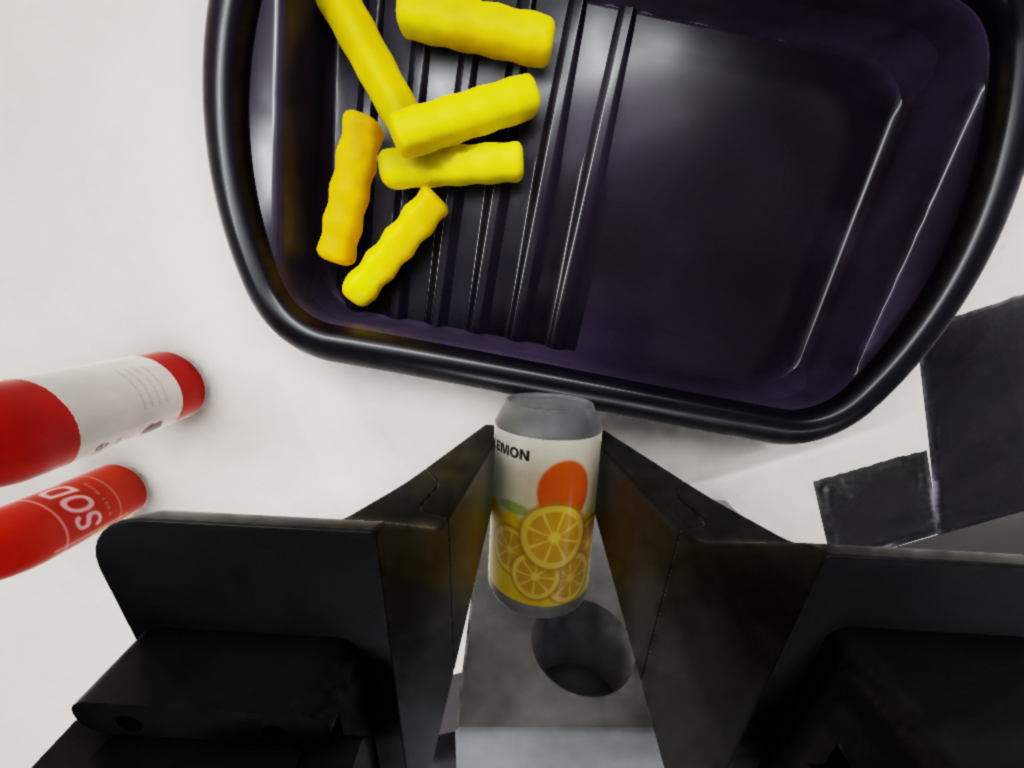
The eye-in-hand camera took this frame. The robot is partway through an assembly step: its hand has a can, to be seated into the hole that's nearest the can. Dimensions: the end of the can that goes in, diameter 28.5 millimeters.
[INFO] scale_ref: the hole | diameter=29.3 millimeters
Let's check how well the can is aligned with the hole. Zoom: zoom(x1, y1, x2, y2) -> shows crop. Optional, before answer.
zoom(190, 278, 680, 768)
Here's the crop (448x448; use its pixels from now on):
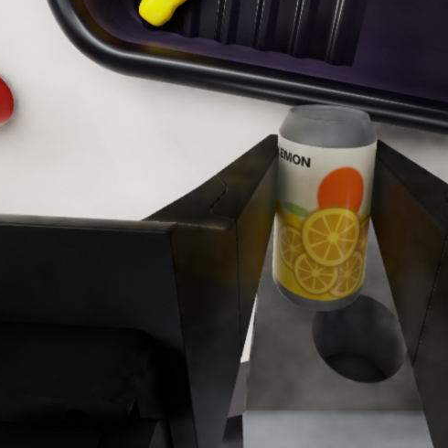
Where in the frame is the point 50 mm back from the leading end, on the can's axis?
x=327, y=121
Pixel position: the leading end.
x=317, y=277
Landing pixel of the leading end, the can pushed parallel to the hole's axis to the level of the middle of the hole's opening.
x=315, y=320
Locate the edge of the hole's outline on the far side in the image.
x=358, y=293
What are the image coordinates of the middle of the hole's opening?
x=358, y=331
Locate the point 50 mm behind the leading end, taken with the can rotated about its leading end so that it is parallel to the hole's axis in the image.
x=324, y=126
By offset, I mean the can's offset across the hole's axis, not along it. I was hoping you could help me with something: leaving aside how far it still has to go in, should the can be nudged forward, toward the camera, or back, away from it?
forward
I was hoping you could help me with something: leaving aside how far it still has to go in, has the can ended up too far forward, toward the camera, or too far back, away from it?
back
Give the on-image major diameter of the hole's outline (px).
101 px
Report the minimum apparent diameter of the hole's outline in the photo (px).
82 px
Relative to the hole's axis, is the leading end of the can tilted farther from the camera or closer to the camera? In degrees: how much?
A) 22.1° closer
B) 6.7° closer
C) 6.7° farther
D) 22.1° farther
B
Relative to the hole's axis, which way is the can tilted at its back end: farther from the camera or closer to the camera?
Farther
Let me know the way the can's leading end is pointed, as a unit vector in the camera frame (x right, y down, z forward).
[-0.05, 0.99, 0.15]
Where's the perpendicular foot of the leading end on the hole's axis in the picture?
x=362, y=287
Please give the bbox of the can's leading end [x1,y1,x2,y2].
[272, 249, 363, 313]
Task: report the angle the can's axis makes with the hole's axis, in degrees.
6.7°
